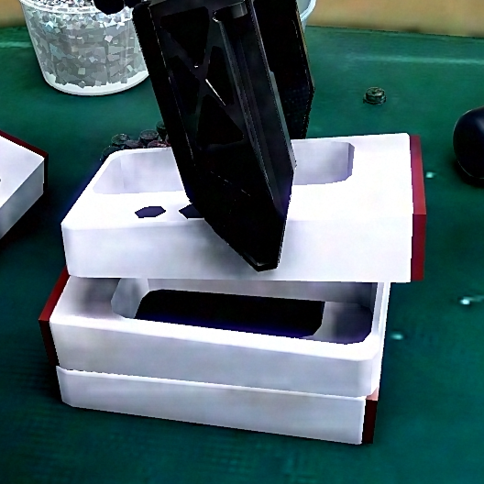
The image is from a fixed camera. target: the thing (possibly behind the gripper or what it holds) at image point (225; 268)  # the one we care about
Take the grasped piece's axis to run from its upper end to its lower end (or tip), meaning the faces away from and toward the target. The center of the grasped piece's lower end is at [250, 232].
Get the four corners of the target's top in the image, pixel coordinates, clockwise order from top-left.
[102, 193], [396, 220], [378, 361], [40, 319]

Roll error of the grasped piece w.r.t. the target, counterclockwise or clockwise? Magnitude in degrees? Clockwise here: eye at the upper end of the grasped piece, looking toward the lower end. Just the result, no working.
Counterclockwise, 4°

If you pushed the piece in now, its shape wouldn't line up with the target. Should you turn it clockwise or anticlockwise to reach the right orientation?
Turn it clockwise.

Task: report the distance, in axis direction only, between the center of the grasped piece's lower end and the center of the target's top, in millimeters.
12.5 mm

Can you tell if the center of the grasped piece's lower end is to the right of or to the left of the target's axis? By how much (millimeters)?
Right, 7.8 mm

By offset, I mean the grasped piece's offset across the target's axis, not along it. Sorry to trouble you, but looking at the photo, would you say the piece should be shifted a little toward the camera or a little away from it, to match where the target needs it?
toward

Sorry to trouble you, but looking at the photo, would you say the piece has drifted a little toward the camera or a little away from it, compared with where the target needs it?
away

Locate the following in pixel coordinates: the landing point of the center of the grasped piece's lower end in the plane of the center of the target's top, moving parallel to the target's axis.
[250, 263]

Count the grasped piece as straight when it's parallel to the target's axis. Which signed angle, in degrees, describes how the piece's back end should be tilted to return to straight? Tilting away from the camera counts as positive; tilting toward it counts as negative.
-14°

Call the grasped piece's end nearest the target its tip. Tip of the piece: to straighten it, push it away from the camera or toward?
Away

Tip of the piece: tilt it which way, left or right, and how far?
2° to the left

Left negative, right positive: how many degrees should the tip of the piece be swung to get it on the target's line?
-2°
